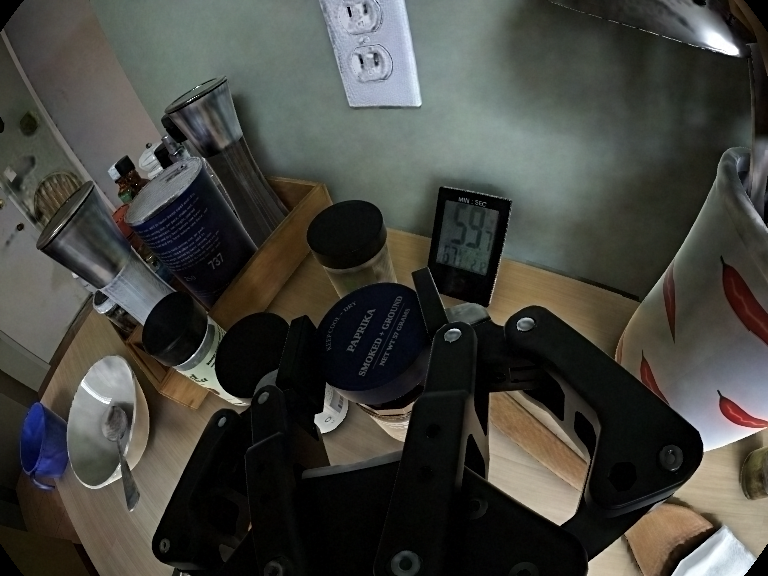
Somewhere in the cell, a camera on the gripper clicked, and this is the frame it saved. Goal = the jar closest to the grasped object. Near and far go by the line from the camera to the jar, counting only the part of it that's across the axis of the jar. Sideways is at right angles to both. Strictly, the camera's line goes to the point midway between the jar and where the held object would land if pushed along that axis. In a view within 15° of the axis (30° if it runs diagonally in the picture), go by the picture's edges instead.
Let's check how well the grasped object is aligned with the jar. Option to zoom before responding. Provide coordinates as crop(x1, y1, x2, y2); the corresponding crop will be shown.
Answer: crop(320, 260, 510, 450)
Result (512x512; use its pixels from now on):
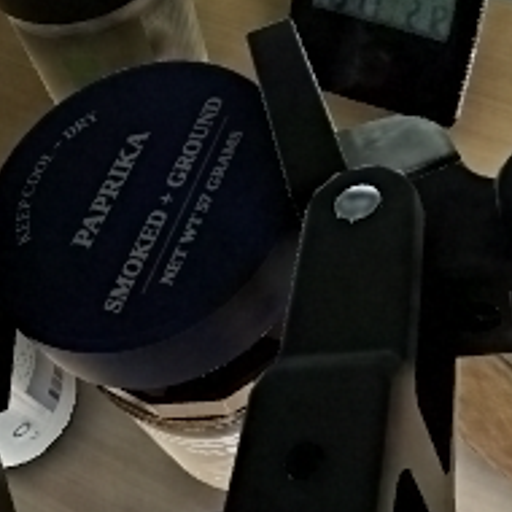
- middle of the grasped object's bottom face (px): (160, 237)
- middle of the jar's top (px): (184, 278)
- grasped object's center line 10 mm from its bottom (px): (134, 203)
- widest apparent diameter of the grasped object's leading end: 325 px
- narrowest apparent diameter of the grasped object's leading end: 254 px
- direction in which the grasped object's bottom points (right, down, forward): [0.37, 0.64, 0.68]
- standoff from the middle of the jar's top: 13 mm
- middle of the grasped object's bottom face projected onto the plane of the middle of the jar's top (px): (176, 270)

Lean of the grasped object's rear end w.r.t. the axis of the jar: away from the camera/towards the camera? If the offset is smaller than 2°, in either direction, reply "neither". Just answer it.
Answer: away

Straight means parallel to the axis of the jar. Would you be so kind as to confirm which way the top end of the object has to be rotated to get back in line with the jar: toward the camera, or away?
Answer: Toward

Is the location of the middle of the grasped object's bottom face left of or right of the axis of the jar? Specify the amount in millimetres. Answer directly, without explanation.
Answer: left, 1 mm

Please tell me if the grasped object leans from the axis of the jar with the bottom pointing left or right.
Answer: right

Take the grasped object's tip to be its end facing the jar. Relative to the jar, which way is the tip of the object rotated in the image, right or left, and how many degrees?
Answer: Right, 7 degrees

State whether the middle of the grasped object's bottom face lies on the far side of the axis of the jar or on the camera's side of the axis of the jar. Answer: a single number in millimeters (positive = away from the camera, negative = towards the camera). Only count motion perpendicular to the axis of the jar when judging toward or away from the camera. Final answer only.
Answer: 2

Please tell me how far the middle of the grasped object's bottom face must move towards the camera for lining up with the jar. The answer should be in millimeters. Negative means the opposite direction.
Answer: 2
